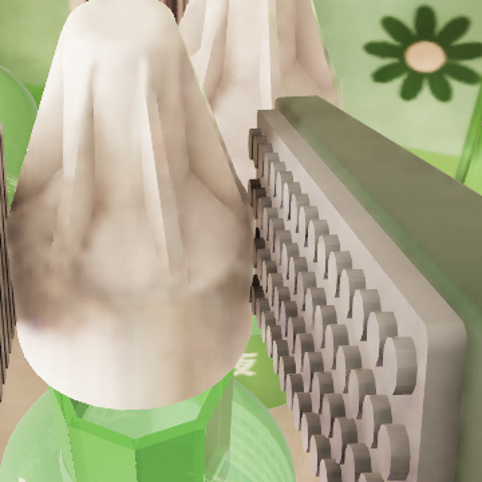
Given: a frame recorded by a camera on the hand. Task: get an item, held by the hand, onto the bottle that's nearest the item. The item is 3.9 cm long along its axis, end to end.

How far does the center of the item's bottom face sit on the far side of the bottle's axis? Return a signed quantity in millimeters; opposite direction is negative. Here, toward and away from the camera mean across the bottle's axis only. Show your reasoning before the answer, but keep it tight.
Lower end at (134, 320), bottle at (139, 369)
Gap along the axis ≈ 2.4 mm
Pushed straight on, it lands at (134, 332)
Its miss has a component of 37.2 px further from the camera
Scale that way ≈ 6.92 px/mm
Offset = 37.2 / 6.92 = 5.4 mm
Final answer: 5.4
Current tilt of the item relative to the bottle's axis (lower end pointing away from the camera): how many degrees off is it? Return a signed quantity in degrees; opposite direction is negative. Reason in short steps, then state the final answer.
If it were straight, the item would be seen about 38° from end-on
It's seen about 43° from end-on
Its tail end leans 43 - 38 = 5° further from the camera, so its lower end points nearer to the camera
Final answer: -5
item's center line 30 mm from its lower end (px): (123, 103)
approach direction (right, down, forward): [0.07, 0.54, 0.84]
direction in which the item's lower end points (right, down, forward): [0.06, 0.61, 0.79]
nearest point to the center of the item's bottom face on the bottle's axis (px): (138, 357)
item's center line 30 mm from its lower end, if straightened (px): (121, 121)
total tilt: 5 degrees
